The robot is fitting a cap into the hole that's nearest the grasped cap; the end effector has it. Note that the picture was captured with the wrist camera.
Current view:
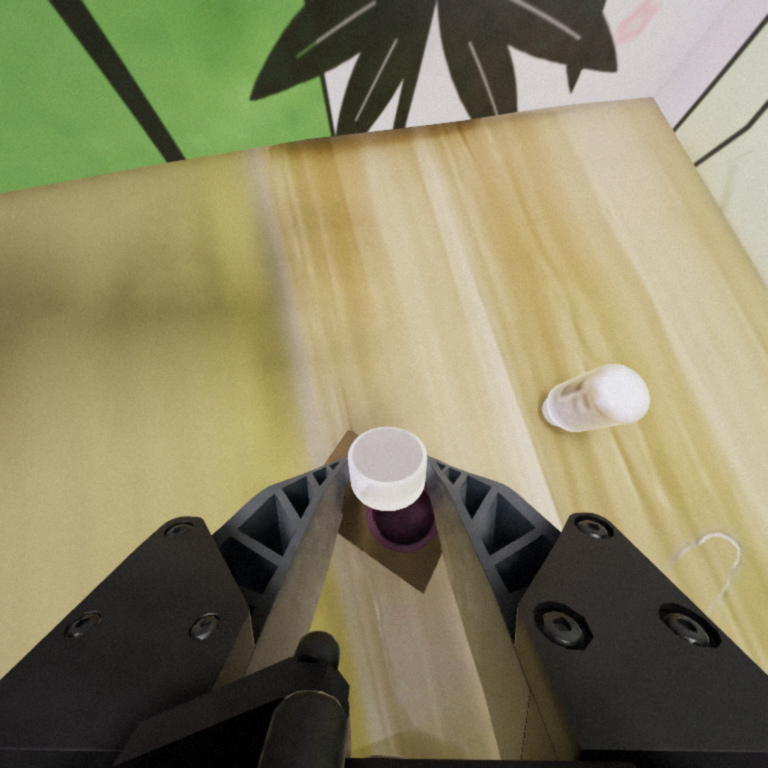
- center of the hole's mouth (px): (403, 509)
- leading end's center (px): (387, 478)
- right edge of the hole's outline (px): (434, 508)
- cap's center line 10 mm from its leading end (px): (387, 460)
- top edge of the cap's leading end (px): (387, 450)
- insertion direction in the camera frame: [0.12, 0.54, 0.83]
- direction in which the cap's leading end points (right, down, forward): [0.02, 0.81, 0.58]

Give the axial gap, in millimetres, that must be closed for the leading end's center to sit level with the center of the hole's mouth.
Can't tell exactly from nearly end-on: probably 36 to 52 mm. A side view would settle it.
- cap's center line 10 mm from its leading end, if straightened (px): (384, 470)
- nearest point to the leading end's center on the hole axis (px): (396, 488)
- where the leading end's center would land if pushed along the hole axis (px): (396, 502)

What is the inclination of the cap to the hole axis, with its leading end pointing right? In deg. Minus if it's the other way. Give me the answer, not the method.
-5.1

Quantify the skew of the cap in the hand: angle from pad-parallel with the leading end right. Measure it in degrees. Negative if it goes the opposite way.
0.1

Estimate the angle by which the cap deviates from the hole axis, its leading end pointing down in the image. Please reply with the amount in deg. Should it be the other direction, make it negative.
21.8

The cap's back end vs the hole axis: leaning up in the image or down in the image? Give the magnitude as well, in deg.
21.8° up
